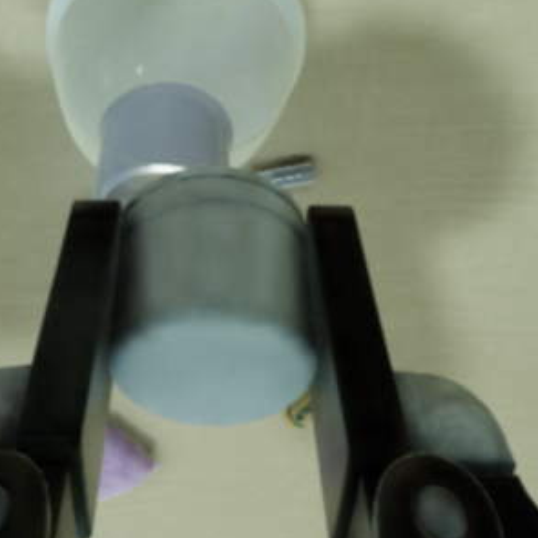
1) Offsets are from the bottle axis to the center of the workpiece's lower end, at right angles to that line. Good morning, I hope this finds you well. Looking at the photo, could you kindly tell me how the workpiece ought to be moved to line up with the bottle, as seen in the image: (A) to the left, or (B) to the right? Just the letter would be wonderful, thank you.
A
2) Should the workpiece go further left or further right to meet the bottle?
left
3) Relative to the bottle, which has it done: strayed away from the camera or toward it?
toward
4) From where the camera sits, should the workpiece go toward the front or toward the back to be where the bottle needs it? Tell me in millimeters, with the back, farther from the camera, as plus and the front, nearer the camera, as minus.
+2 mm
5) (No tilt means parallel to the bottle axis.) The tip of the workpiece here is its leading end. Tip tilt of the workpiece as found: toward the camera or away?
As found, the tip is tilted 6° toward the camera.
